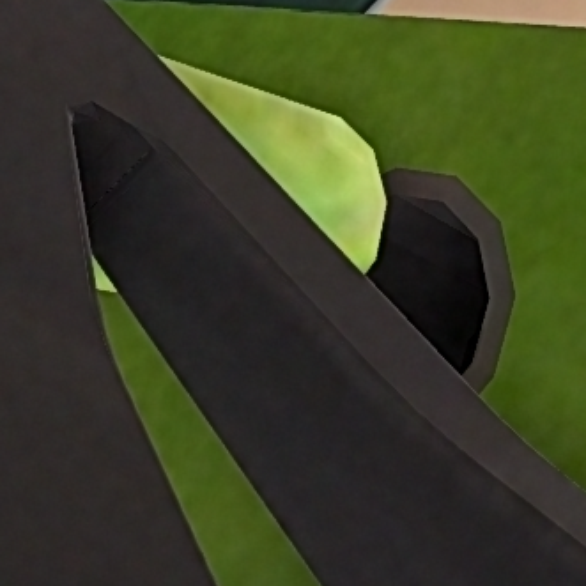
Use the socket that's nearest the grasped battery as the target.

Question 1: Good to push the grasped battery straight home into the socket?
No. Tilt the grasped battery's tail end 8° toward the top of the picture and 6° away from the viewer, pivoting on its leading end. Move the grasped battery 3.2 mm toward the bottom of the picture. Then push it straight in.
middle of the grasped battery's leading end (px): (307, 217)
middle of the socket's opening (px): (385, 309)
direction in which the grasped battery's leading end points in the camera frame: [0.60, 0.28, 0.75]
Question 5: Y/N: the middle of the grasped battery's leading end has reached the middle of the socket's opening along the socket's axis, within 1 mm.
no
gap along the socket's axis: 11.1 mm
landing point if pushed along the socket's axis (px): (402, 267)
